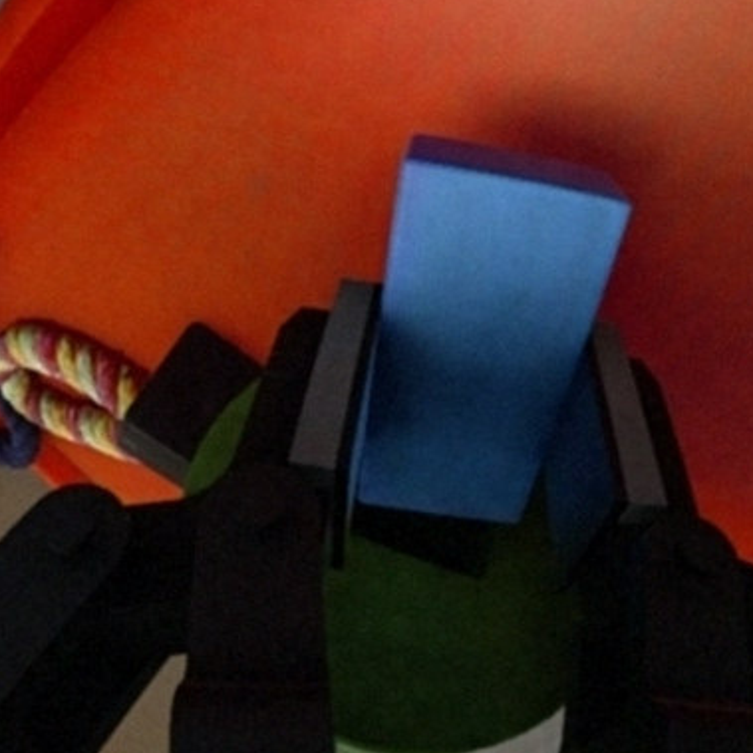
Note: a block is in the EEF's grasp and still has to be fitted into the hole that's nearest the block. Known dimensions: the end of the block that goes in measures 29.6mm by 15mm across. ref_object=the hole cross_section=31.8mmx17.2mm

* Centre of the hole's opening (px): [418, 516]
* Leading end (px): [439, 487]
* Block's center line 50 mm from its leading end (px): [498, 235]
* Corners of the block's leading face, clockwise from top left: [366, 448], [514, 470], [518, 527], [355, 504]
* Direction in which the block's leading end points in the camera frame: [-0.20, 0.78, 0.59]
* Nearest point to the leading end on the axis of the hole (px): [428, 494]
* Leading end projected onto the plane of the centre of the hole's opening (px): [428, 510]

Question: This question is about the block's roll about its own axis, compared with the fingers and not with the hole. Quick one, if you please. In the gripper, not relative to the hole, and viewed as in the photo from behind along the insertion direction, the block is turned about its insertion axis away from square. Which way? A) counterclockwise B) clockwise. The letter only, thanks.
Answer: B

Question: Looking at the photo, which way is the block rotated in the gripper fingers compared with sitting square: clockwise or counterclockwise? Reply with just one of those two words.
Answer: clockwise

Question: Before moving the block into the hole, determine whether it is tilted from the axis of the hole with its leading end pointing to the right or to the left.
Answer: Right

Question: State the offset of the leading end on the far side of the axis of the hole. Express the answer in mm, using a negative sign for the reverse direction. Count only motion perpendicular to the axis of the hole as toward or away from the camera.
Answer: +2.3

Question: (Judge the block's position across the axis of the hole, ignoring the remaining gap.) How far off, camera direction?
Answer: 2.3 mm too far from the camera.

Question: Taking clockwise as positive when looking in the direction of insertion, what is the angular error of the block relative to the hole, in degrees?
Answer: -11°

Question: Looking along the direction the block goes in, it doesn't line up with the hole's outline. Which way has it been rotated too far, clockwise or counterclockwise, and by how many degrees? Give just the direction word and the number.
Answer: counterclockwise 11

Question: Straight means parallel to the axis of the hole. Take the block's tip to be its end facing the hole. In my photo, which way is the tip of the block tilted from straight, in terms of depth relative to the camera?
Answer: Toward the camera

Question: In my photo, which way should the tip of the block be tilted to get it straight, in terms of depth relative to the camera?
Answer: Away from the camera

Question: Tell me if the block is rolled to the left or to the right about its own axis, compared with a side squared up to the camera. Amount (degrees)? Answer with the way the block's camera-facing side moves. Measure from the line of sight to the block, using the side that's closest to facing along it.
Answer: Right, 7°
